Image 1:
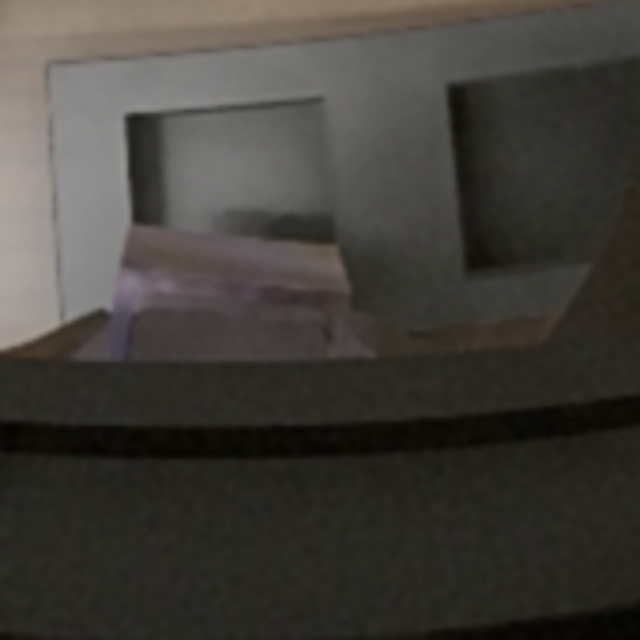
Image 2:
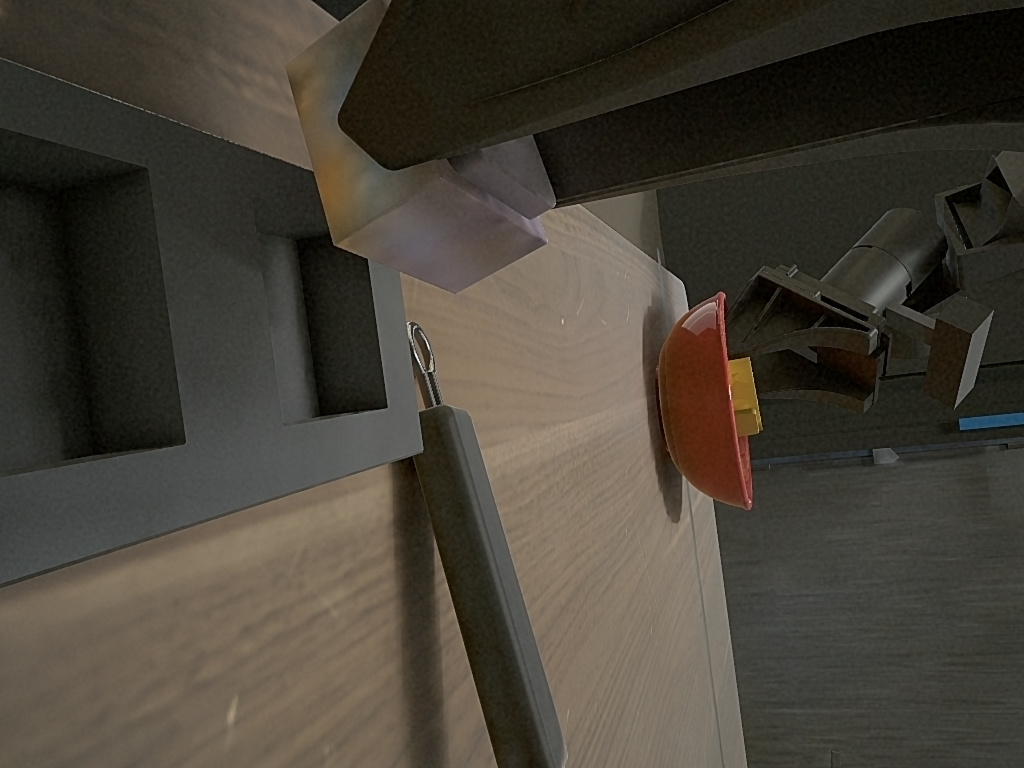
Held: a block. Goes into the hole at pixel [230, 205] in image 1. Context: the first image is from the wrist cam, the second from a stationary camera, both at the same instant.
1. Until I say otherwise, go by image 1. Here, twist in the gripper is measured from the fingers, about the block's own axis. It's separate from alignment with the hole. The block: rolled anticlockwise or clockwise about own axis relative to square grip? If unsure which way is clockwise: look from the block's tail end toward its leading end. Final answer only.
Clockwise

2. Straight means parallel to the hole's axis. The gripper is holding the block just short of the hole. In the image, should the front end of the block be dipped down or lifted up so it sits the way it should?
down

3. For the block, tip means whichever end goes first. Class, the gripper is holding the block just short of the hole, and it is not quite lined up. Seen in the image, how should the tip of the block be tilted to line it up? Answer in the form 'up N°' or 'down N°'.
down 16°

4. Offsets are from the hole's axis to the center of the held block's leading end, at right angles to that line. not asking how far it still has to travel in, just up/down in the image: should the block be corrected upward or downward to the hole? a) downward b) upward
b

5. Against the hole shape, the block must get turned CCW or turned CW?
CCW

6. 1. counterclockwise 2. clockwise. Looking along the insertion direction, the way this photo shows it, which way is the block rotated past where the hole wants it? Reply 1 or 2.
2

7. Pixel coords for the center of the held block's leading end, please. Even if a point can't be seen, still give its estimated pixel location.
(219, 327)

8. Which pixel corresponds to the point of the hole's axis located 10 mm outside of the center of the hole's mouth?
(223, 207)

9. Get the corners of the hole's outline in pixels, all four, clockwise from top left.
(124, 114), (323, 96), (340, 295), (137, 309)

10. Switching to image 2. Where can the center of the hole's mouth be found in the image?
(328, 315)

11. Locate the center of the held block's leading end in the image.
(375, 187)

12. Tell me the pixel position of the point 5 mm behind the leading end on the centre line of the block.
(399, 172)

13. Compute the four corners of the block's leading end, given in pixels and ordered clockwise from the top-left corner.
(283, 63), (407, 143), (455, 295), (332, 246)

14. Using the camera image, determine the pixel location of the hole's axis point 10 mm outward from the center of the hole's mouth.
(382, 305)

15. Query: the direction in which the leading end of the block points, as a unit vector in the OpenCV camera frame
[-0.83, 0.40, 0.40]

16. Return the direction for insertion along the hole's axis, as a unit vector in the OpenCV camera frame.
[-0.94, 0.12, 0.31]

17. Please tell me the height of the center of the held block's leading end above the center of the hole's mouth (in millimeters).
10.6 mm

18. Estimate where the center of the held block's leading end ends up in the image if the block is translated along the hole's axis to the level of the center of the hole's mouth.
(318, 200)

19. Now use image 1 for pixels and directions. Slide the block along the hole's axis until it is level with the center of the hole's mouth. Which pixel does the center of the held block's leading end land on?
(227, 318)
